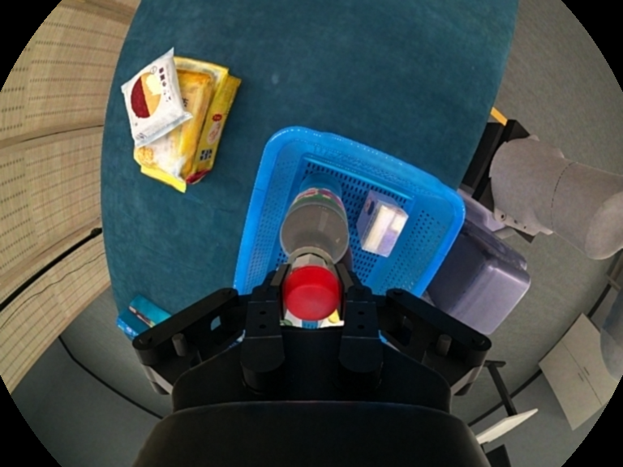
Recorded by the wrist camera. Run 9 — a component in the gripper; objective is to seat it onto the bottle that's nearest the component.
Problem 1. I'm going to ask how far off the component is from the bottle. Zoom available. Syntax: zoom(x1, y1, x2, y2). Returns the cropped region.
zoom(270, 220, 370, 320)
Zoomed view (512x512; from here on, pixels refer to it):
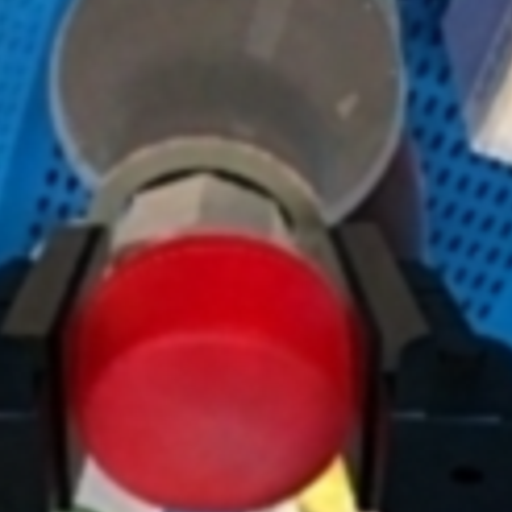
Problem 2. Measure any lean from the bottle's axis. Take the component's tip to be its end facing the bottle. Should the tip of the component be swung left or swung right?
It should be swung right.
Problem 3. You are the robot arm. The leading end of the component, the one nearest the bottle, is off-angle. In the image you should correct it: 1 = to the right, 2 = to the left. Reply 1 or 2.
1
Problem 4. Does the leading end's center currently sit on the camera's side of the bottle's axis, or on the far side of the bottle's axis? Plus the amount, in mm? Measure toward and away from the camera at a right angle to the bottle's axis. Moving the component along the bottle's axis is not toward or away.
camera's side, 4 mm
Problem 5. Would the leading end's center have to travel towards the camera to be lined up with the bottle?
no
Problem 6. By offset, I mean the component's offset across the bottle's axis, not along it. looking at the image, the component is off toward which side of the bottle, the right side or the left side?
the right side
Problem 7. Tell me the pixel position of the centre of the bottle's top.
(196, 308)
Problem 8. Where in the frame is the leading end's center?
(214, 341)
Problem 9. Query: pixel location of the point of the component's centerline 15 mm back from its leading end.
(214, 427)
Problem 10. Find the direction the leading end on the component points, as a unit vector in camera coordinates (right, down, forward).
[0.00, -0.43, 0.90]
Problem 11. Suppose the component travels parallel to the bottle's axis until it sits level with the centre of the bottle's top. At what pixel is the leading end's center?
(220, 287)
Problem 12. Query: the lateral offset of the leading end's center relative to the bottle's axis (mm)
4 mm
